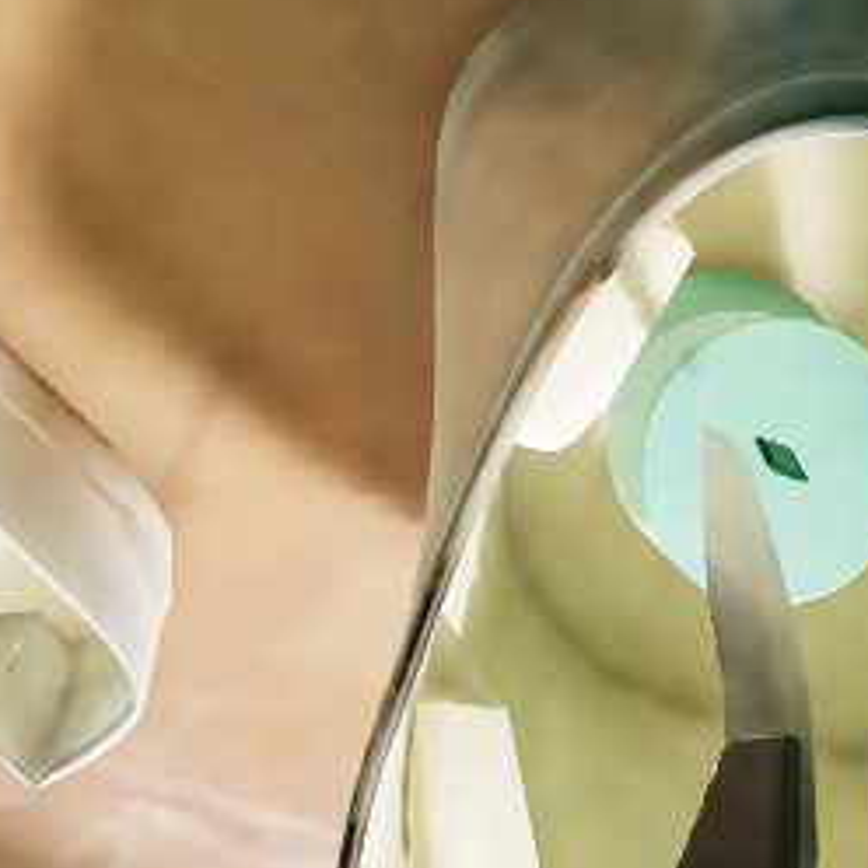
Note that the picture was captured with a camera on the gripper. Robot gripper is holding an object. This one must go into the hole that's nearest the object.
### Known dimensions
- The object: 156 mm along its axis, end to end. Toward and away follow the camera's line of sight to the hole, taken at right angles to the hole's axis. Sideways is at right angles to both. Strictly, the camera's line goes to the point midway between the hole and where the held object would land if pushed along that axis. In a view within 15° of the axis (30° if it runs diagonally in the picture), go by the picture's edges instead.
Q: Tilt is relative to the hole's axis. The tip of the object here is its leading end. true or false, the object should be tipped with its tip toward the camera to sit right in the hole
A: true
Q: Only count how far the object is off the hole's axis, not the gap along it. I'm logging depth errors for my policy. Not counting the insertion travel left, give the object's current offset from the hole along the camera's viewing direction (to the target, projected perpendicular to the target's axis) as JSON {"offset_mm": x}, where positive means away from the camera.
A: {"offset_mm": -12}
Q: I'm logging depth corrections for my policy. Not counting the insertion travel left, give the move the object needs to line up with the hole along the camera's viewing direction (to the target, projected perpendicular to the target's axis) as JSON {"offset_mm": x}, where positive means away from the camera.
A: {"offset_mm": 12}
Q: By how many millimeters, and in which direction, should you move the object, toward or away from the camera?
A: 12 mm away from the camera
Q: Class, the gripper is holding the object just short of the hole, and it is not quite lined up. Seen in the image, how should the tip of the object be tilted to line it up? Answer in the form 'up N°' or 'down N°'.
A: down 8°
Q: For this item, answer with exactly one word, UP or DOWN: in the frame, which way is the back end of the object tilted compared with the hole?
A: DOWN
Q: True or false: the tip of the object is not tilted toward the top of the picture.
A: False
